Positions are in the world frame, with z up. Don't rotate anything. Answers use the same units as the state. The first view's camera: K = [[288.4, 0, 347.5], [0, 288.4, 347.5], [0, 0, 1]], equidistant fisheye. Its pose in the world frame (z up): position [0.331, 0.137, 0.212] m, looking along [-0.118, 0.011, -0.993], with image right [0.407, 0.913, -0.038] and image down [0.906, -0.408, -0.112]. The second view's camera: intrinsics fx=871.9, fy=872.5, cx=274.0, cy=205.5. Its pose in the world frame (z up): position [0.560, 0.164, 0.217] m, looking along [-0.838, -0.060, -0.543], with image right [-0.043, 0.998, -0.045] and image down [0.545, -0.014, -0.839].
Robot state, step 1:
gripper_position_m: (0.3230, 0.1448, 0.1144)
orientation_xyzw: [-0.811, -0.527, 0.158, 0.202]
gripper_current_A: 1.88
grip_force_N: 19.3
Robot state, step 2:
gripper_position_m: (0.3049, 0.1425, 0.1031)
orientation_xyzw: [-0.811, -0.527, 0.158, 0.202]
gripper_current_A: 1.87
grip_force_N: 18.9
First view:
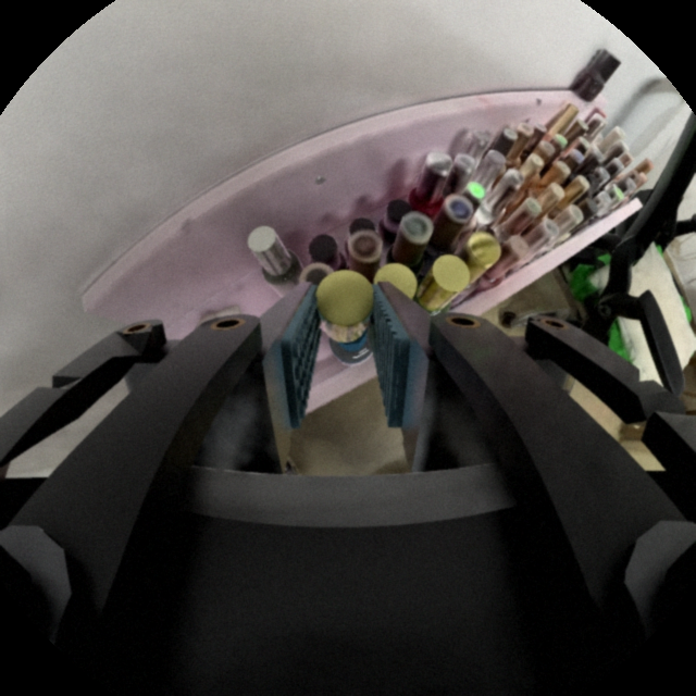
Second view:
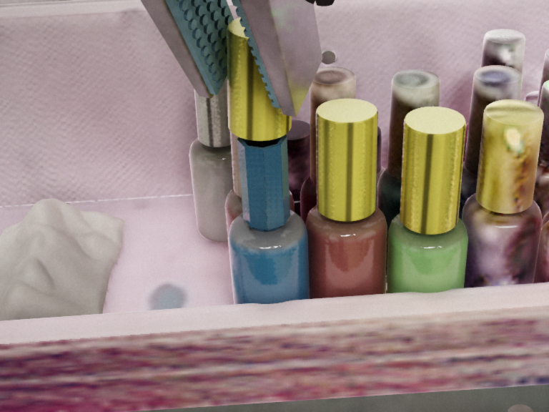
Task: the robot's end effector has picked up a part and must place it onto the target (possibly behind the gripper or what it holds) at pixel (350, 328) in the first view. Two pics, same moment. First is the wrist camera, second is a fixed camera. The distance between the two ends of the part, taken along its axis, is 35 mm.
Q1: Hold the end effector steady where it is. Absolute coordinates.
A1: (0.3049, 0.1425, 0.1031)
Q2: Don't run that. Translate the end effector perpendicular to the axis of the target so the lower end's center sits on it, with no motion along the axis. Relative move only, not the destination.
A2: (0.0041, 0.0009, 0.0000)
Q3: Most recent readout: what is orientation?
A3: [-0.811, -0.527, 0.158, 0.202]
